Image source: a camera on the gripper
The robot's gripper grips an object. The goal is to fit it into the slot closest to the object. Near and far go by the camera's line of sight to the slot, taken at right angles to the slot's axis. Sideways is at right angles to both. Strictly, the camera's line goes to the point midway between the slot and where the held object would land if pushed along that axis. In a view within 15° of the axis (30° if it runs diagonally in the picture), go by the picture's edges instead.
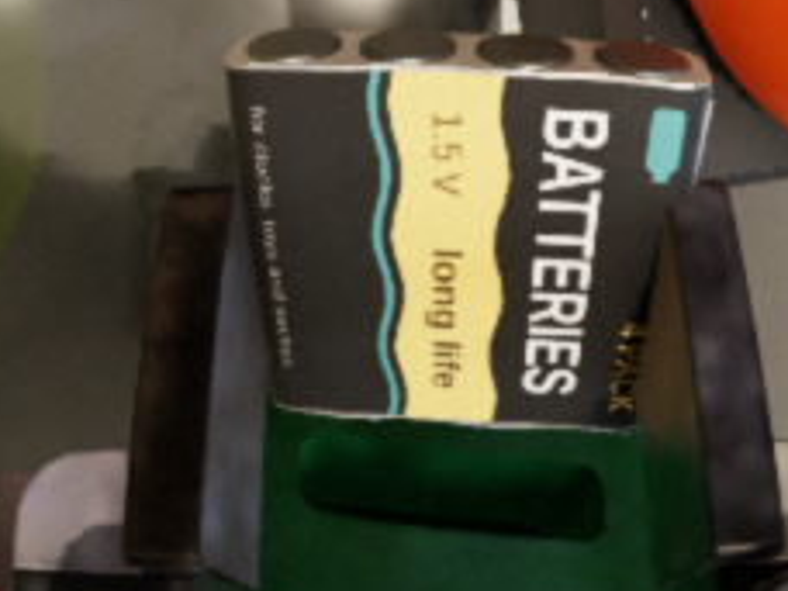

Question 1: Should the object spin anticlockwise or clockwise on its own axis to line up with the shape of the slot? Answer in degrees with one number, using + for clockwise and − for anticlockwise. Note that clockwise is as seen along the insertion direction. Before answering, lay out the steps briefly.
Across its leading end, its midline runs from (275, 384) to (644, 406)
Matched to the slot, that would run from (271, 397) to (641, 392)
So it's rolled about 6° clockwise
Answer: -6
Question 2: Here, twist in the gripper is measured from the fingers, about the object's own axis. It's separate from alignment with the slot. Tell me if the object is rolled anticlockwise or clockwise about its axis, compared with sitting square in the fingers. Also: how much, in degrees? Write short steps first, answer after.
Across its leading end, its midline runs from (275, 384) to (644, 406)
Square in the fingers, that would run from (272, 395) to (642, 394)
So it's rolled about 5° clockwise
Answer: clockwise, 5°
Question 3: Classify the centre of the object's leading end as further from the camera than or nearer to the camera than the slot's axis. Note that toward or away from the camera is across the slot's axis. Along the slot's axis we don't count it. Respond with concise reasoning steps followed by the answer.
Leading end at (458, 396), slot at (458, 489)
Gap along the axis ≈ 25.5 mm
Pushed straight in, it lands at (411, 483)
Its miss has a component of 19.5 px nearer to the camera
Scale that way ≈ 5.99 px/mm
Offset = 19.5 / 5.99 = 3.3 mm
Answer: nearer
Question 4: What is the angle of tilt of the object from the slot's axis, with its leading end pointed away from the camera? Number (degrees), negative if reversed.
-9
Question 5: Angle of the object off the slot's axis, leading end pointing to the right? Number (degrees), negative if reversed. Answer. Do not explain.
20
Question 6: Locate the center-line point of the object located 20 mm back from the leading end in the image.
(461, 254)
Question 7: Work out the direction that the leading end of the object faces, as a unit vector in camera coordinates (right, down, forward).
[-0.02, 0.79, 0.61]
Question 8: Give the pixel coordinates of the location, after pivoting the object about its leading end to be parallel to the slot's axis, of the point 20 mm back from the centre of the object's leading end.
(511, 295)
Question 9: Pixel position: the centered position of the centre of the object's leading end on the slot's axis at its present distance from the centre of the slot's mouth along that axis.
(514, 403)
